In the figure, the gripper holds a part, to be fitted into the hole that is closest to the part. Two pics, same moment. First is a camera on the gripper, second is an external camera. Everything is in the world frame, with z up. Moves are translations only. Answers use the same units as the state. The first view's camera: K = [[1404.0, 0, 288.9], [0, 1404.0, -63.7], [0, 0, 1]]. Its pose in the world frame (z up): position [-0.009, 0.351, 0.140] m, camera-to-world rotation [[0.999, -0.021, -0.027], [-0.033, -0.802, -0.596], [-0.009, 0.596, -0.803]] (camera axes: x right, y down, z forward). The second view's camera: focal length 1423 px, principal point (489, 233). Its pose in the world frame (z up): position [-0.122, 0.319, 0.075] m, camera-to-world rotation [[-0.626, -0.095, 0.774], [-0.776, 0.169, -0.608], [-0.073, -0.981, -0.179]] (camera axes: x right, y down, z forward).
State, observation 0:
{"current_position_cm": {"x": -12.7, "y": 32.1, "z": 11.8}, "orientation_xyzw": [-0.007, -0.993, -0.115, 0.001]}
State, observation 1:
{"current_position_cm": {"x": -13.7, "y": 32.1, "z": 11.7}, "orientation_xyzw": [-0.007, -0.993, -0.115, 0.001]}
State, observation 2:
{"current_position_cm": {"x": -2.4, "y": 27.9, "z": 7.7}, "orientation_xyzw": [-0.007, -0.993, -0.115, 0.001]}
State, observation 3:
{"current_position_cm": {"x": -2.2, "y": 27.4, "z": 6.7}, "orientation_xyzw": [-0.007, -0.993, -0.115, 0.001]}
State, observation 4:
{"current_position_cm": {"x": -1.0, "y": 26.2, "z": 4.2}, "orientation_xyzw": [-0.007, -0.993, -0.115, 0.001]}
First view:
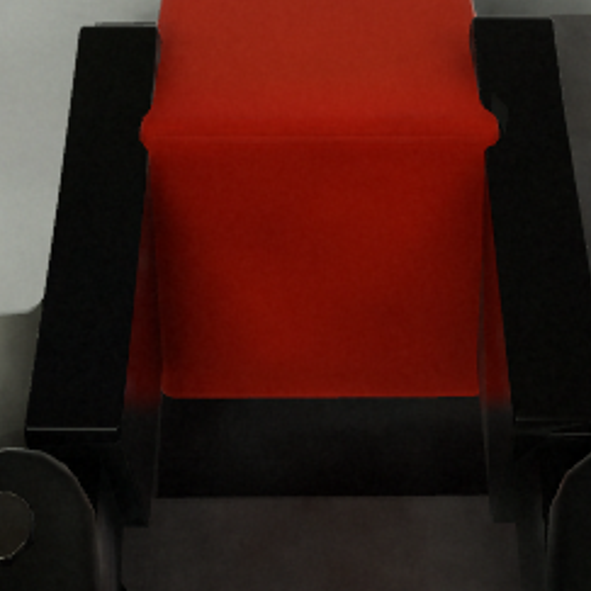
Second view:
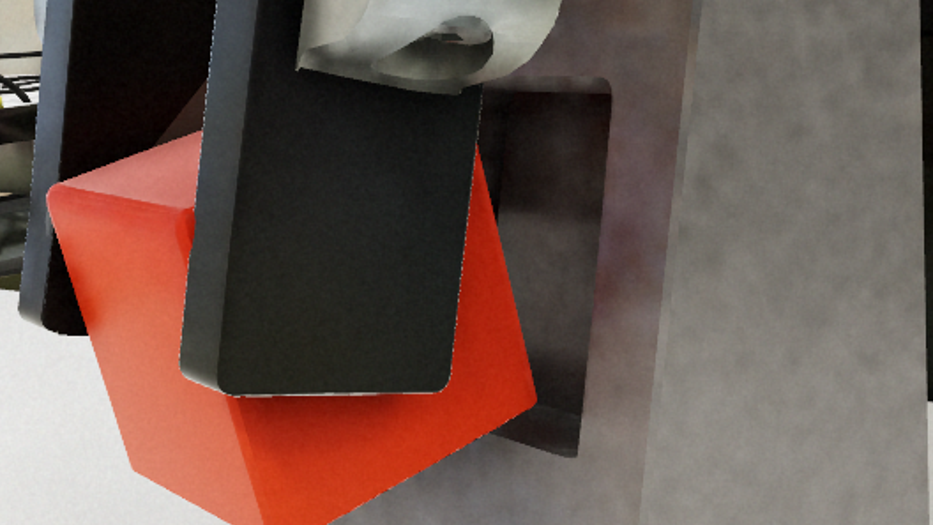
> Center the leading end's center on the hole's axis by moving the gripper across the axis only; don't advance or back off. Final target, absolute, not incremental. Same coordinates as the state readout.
{"x": -1.0, "y": 26.2, "z": 4.1}
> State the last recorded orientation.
[-0.007, -0.993, -0.115, 0.001]
